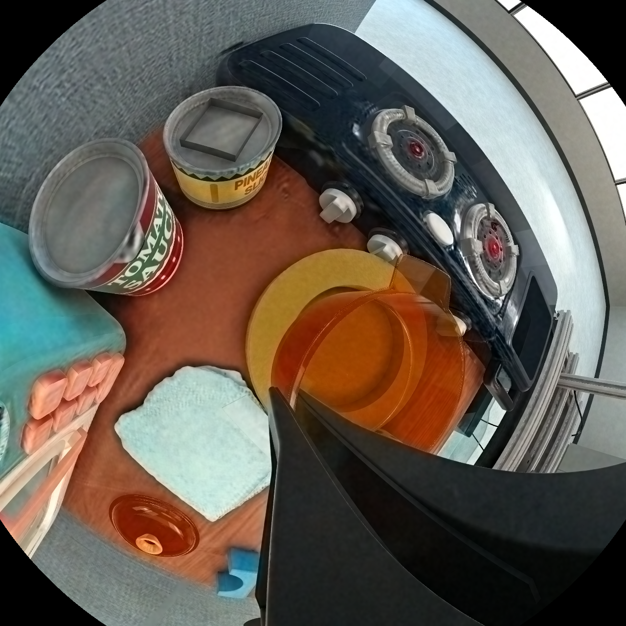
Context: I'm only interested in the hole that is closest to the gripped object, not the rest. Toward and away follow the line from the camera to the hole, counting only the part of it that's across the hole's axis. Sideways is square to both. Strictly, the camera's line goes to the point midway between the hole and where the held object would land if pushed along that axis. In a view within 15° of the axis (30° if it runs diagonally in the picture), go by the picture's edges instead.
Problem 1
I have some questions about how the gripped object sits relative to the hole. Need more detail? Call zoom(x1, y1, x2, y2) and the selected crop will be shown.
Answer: zoom(190, 230, 480, 520)
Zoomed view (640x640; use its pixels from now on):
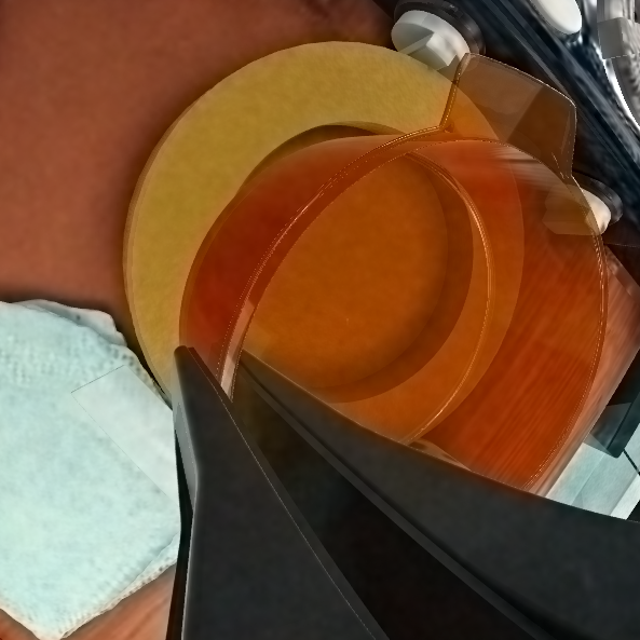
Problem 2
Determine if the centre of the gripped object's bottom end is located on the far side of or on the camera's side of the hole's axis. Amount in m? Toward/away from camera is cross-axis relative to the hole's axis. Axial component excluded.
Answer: camera's side, 0.0152 m
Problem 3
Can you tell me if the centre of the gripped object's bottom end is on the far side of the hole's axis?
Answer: no
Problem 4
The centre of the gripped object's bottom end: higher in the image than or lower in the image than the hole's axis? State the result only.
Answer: lower
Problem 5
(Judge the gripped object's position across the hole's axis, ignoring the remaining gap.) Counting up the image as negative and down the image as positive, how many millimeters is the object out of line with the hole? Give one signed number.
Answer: +12.6 mm
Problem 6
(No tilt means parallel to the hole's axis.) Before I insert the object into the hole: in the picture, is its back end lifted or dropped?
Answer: Dropped
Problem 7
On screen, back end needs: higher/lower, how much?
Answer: Higher, 2°
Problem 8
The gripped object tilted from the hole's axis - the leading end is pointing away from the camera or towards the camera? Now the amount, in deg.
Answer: towards, 5°
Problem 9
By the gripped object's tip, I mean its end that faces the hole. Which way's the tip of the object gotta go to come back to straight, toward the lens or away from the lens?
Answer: Away
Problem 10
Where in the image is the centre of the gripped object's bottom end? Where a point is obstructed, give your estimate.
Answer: (357, 318)
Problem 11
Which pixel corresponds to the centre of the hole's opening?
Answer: (357, 266)
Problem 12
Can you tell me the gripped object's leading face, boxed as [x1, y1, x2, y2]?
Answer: [177, 136, 490, 474]
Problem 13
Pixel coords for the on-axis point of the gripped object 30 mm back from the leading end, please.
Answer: (434, 363)
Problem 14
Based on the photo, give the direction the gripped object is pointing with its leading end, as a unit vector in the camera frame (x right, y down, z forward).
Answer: [-0.35, -0.08, 0.93]
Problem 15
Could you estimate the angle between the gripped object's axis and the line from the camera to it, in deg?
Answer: 35°
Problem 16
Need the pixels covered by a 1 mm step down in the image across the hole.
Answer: 3.3
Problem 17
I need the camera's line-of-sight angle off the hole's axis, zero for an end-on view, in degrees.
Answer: 28°
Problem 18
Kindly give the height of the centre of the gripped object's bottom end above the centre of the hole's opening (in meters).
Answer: 0.0386 m
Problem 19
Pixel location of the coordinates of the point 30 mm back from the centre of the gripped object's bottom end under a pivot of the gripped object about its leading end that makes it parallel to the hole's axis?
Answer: (427, 354)
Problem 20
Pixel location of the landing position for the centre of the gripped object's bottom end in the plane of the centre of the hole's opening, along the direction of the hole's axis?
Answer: (298, 287)
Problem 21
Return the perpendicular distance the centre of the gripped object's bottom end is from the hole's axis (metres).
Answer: 0.0197 m
